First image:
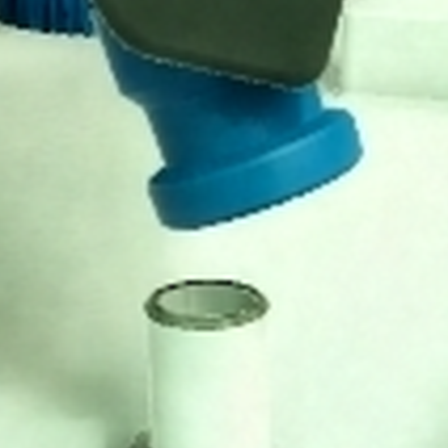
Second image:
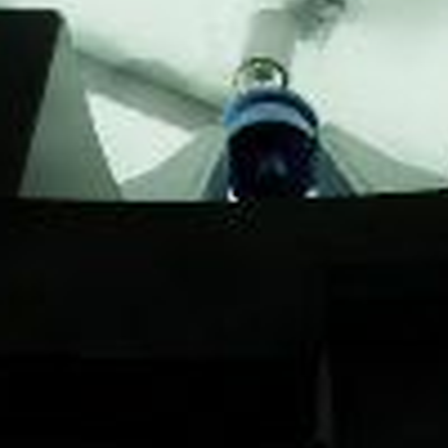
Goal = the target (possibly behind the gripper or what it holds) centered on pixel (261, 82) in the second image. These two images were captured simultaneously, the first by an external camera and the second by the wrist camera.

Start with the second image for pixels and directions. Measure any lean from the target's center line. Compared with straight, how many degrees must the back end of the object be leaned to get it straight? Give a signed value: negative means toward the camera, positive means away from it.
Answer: +19°
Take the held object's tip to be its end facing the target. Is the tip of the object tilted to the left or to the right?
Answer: The tip is tilted to the left.
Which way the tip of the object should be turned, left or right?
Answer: It should be turned to the right.
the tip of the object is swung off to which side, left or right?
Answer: left
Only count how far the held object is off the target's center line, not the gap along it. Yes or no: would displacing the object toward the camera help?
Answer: Yes
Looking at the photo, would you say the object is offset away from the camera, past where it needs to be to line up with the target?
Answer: Yes
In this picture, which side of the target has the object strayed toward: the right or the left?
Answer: It has strayed toward the right.
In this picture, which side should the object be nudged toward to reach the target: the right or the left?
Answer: It should be nudged toward the left.
